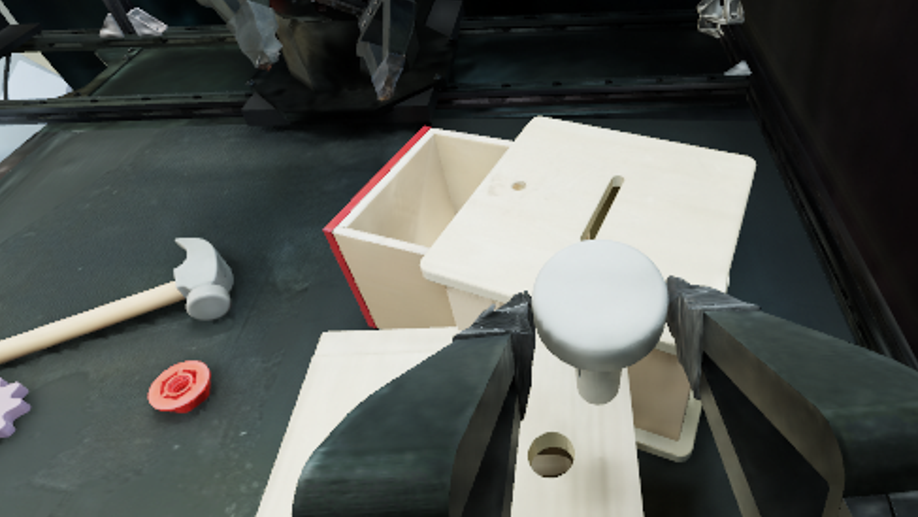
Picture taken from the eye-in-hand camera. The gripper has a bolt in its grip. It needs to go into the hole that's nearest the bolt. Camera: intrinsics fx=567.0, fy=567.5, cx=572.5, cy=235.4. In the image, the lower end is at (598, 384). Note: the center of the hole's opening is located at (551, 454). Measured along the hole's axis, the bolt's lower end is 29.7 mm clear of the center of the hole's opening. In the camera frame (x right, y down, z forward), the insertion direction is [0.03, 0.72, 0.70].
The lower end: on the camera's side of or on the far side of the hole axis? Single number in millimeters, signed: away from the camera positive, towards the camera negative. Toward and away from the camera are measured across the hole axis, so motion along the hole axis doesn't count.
8.3
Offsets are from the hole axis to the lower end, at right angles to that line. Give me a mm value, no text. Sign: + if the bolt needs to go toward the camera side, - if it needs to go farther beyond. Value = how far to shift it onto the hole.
8.3
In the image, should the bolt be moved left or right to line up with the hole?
Left
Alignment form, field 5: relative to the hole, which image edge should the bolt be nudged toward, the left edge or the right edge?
Left edge
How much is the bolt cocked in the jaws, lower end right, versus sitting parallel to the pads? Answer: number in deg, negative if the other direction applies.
0.4
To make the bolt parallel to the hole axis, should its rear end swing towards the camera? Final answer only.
No
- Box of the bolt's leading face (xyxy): [576, 365, 619, 405]
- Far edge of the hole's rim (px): (550, 431)
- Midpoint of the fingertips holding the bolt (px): (597, 294)
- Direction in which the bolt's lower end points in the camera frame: [0.03, 0.62, 0.78]
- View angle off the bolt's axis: 23.6 degrees
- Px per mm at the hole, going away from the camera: 2.8
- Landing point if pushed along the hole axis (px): (597, 429)
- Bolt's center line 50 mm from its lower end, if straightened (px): (598, 282)
